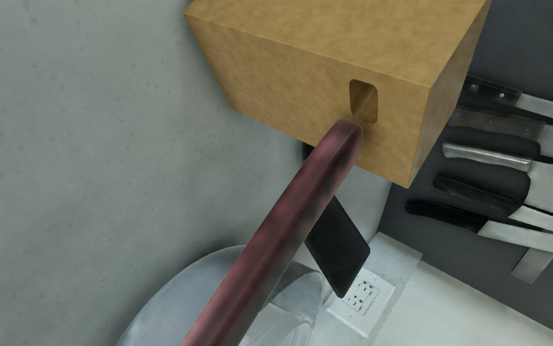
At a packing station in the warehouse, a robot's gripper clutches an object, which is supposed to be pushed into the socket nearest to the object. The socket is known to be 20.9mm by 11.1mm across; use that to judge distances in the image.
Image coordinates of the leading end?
(354, 129)
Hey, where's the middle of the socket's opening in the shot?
(363, 102)
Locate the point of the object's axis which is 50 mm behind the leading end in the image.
(267, 255)
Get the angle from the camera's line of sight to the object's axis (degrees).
64 deg
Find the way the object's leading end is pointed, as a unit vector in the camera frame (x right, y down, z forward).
[0.58, -0.79, 0.22]
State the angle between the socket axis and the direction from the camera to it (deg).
55 deg
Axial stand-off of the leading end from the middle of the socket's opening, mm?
12.7 mm
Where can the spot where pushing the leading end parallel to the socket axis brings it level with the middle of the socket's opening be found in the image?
(373, 102)
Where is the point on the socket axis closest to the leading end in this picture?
(345, 128)
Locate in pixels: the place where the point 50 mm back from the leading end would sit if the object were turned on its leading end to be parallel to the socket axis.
(268, 254)
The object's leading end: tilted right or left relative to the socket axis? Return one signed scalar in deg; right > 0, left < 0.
0
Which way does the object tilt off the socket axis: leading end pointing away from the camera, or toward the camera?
toward
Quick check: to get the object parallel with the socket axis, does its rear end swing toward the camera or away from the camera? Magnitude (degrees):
toward, 4 deg
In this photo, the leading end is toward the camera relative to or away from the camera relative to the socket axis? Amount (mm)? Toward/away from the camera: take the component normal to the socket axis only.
toward, 3.3 mm
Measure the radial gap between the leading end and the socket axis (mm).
4.2 mm
